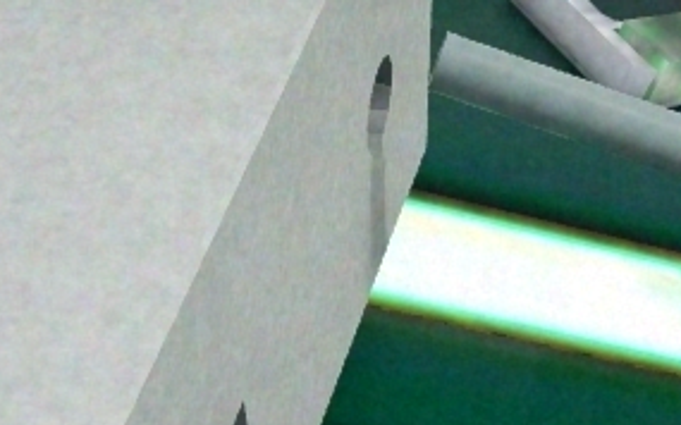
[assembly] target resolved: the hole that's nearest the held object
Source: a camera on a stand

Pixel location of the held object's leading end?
(437, 61)
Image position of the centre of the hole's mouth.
(379, 105)
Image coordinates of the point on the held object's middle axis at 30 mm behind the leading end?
(665, 140)
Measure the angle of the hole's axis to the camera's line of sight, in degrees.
78 degrees
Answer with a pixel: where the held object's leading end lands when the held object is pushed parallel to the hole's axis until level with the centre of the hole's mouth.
(383, 54)
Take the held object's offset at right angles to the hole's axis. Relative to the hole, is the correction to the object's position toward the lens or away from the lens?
Away from the lens
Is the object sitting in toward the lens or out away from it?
in
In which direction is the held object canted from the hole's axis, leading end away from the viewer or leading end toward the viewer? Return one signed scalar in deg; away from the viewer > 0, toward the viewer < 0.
-13
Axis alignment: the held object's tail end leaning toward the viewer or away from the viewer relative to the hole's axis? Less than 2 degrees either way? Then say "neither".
away
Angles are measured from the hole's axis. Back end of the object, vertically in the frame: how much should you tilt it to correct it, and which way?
11°, up
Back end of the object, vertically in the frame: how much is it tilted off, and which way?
11°, down
